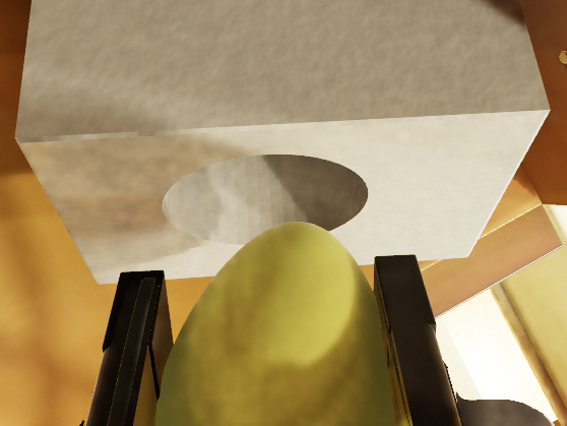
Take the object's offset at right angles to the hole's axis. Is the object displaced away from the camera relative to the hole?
No

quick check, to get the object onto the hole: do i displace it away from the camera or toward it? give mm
away from the camera, 8.2 mm

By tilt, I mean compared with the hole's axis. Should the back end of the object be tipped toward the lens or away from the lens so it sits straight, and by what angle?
Away from the lens, 3°

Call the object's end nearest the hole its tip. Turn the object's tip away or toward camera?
toward

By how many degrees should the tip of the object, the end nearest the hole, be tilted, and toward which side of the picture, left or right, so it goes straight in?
11° to the left

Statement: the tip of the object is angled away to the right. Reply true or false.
true

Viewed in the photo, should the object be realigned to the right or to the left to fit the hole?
Left
